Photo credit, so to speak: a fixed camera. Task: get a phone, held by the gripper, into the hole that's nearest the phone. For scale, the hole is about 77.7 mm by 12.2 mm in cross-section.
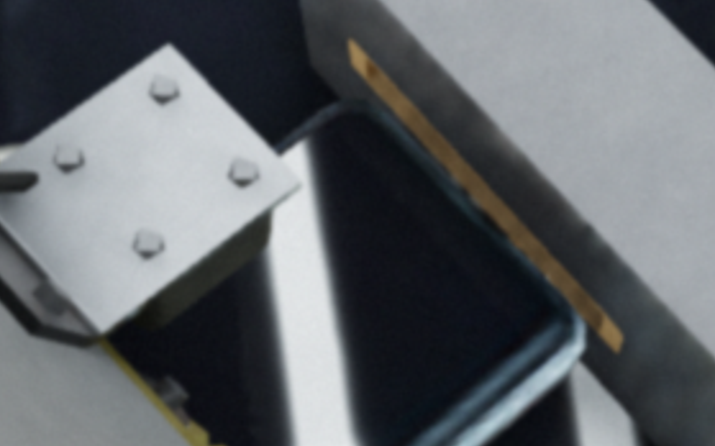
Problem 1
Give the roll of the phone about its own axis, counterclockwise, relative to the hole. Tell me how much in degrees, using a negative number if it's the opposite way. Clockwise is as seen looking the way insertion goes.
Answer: -1
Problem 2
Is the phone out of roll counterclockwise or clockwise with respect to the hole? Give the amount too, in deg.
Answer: clockwise, 1°
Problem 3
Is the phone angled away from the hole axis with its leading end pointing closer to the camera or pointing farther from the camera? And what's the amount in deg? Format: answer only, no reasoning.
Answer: farther, 8°
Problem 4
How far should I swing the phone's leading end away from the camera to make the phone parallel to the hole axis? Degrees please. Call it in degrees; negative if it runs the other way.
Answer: -8
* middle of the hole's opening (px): (481, 193)
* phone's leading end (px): (474, 214)
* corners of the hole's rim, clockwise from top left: (365, 55), (605, 315), (599, 333), (367, 80)
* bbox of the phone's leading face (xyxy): [365, 92, 592, 338]
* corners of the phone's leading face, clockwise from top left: (368, 92), (592, 318), (582, 338), (365, 118)
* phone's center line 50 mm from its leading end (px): (298, 356)
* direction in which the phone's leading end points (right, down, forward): [0.73, -0.61, 0.31]
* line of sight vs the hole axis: 75°
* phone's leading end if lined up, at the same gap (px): (464, 206)
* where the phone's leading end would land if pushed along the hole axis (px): (491, 201)
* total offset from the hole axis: 3.4 mm
